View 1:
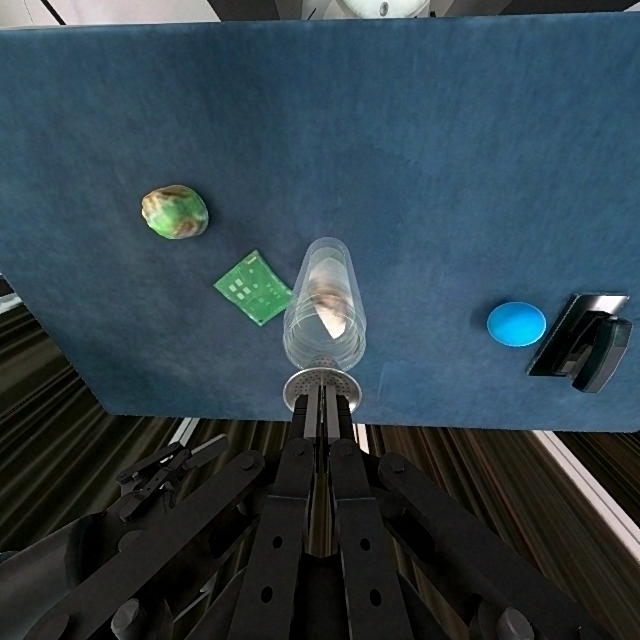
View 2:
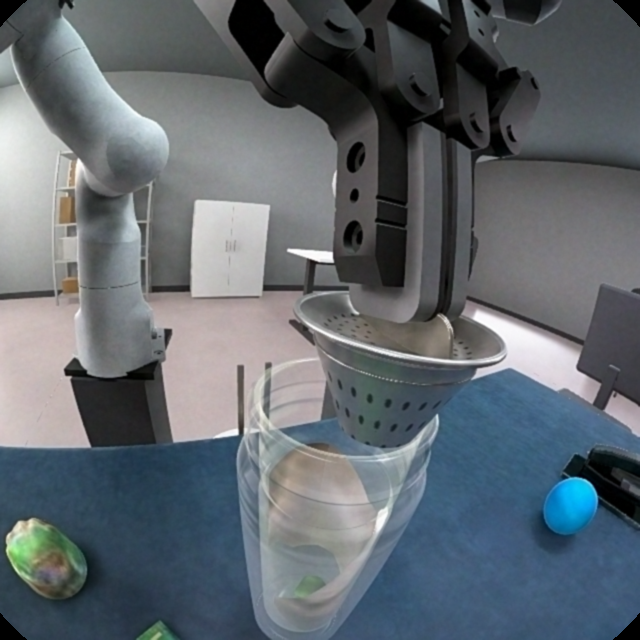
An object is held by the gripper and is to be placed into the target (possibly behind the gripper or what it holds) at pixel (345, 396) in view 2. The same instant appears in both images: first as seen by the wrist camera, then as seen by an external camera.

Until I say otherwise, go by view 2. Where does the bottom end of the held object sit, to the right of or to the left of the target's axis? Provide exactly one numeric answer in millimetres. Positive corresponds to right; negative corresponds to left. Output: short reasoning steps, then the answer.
Leading end at (377, 422), target at (345, 396)
Gap along the axis ≈ 1.8 mm
Pushed straight in, it lands at (375, 427)
Its miss has a component of 36.1 px right
Scale that way ≈ 3.73 px/mm
Offset = 36.1 / 3.73 = 9.7 mm
So: 9.7
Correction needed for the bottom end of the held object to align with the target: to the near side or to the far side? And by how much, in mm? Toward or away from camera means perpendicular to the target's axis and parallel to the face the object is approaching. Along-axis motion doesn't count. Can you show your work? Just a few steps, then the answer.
View 2: leading end at (377, 422), target at (345, 396)
View 1: leading end at (322, 365), target at (323, 346)
Let g be the gap along the axis, d the offset away from view 2's camera, and s the offset to the right in view 2
s ≈ 9.7 mm
In view 2 it looks -5.1 mm out along the axis: 0.86 g + 0.52 d - 0.03 s = -5.1
In view 1 it looks 13.5 mm out along the axis: 0.61 g - 0.62 d + 0.5 s = 13.5
Solving: g = 1.8 mm, d = -12.2 mm
So: Far side, 12.2 mm
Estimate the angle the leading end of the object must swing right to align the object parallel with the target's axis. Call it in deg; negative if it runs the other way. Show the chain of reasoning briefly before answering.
Leading end at (377, 422)
20 mm back along its center line: (396, 347)
If it were straight, that would be at (395, 348)
The difference has a component of 1.0 px right
At about 4.51 px/mm, that's 1.0 / 4.51 = 0.2 mm
Its rear end leans asin(0.2 / 20) = 1° that way, so its leading end points left
So: 1
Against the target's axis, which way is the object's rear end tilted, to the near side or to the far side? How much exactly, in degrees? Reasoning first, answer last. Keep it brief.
Leading end at (377, 422)
20 mm back along its center line: (396, 347)
If it were straight, that would be at (395, 348)
The difference has a component of 0.5 px to the far side
At about 1.62 px/mm, that's 0.5 / 1.62 = 0.3 mm
Its rear end leans asin(0.3 / 20) = 1° that way, so its leading end points to the near side
So: Far side, 1°
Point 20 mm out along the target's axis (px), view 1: (322, 367)
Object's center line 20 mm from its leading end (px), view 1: (322, 388)
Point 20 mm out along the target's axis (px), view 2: (357, 330)
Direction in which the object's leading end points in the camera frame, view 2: [-0.13, 0.95, 0.28]
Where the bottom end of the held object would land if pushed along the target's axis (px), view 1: (322, 364)
